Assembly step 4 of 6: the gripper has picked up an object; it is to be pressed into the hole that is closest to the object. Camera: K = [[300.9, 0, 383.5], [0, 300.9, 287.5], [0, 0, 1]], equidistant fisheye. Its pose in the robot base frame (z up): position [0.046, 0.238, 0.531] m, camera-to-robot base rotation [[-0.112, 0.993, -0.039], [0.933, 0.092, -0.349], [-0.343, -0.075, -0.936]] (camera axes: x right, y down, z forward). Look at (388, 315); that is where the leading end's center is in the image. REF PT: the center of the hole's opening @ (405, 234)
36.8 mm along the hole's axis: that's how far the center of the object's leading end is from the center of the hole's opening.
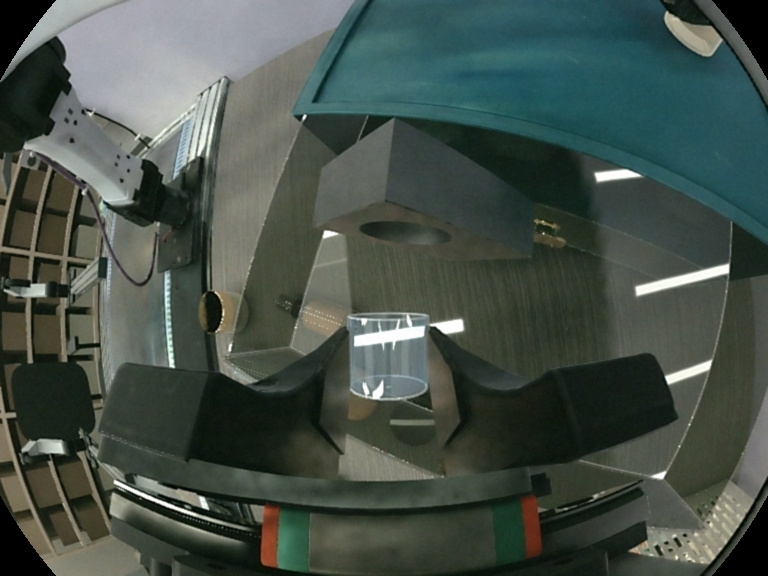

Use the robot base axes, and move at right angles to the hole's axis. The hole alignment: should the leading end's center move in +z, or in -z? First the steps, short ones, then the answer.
Move right ≈ 3.8 mm, along [0.00, 0.95, -0.31]
Move away from the camera ≈ -10.4 mm, along [0.00, -0.31, -0.95]
z: 3.8 × -0.31 + -10.4 × -0.95 = 8.7 mm
Final answer: +z
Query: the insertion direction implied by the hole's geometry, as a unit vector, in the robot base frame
[-1.00, 0.00, 0.00]
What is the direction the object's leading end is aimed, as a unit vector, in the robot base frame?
[-0.99, -0.10, 0.07]
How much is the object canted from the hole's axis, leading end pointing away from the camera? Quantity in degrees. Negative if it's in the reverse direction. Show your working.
Leading end at (388, 315)
30 mm back along its center line: (388, 377)
If it were straight, that would be at (381, 377)
The difference has a component of 0.5 px away from the camera
At about 0.52 px/mm, that's 0.5 / 0.52 = 1.0 mm
Its tail end leans asin(1.0 / 30) = 2° that way, so its leading end points towards the camera
Final answer: -2
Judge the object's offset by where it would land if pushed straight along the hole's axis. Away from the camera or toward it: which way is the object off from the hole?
away
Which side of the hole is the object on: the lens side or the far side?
the far side
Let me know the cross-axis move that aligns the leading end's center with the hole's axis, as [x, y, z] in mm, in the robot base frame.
[0.0, 6.9, 8.7]
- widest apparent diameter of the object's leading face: 82 px
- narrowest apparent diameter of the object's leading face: 7 px
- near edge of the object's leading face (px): (387, 319)
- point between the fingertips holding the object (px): (387, 324)
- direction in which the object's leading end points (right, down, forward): [0.00, -1.00, 0.01]
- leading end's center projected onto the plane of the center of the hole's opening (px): (396, 238)
